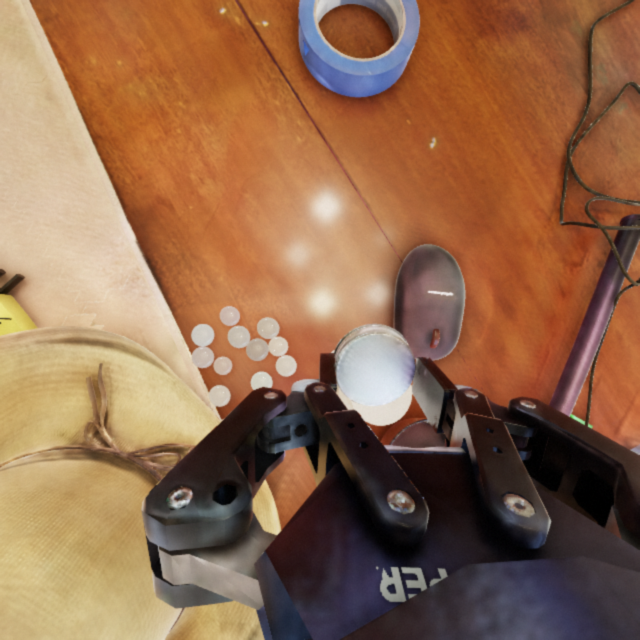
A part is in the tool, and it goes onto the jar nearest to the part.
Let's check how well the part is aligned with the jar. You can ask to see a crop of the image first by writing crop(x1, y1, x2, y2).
crop(210, 210, 450, 450)
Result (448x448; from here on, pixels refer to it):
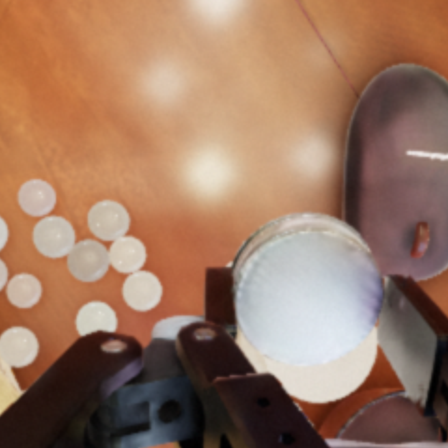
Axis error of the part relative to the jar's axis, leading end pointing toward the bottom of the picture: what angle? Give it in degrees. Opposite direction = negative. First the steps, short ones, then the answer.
Leading end at [301, 282]
10 mm back along its center line: [307, 298]
If it were straight, that would be at [310, 286]
The difference has a component of 11.9 px toward the bottom of the picture
At about 3.6 px/mm, that's 11.9 / 3.6 = 3.3 mm
Its rear end leans asin(3.3 / 10) = 19° that way, so its leading end points toward the top of the picture
=> -19
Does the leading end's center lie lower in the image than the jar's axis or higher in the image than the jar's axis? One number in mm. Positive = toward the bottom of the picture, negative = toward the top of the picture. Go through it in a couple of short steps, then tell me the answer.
Leading end at [301, 282], jar at [320, 342]
Gap along the axis ≈ 13.6 mm
Pushed straight on, it lands at [291, 278]
Its miss has a component of 64.4 px toward the top of the picture
Scale that way ≈ 3.15 px/mm
Offset = 64.4 / 3.15 = 20.4 mm
=> -20.4
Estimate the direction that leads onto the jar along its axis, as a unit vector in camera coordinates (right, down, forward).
[-0.08, 0.03, 1.00]
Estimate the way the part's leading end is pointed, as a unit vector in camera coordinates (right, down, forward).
[-0.02, -0.31, 0.95]
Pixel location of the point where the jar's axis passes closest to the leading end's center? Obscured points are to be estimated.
[333, 352]
